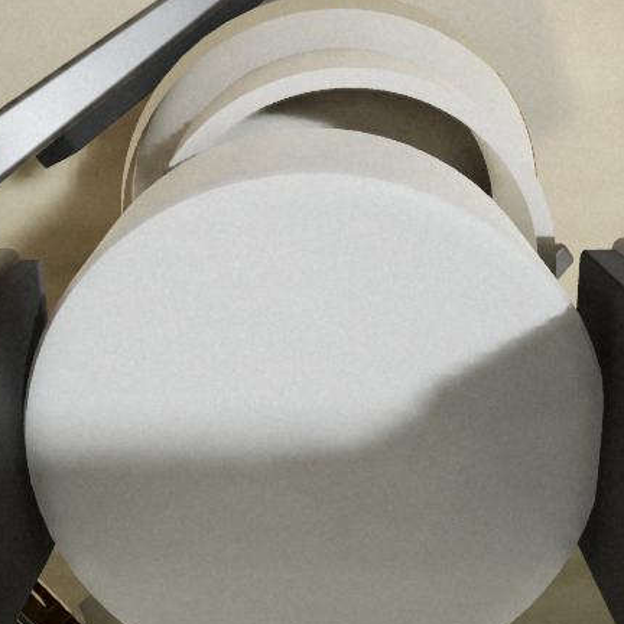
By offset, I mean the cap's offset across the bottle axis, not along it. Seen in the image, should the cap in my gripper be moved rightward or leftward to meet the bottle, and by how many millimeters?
Rightward, 4.4 mm

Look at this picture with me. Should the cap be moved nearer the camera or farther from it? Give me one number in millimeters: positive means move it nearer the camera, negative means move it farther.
+7.8 mm

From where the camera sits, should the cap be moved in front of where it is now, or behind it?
in front

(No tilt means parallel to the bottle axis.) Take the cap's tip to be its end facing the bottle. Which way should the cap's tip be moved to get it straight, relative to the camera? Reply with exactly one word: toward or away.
toward

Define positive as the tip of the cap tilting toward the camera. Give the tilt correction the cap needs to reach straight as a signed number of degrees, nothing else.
2

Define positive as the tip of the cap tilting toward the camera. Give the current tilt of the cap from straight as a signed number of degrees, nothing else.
-2
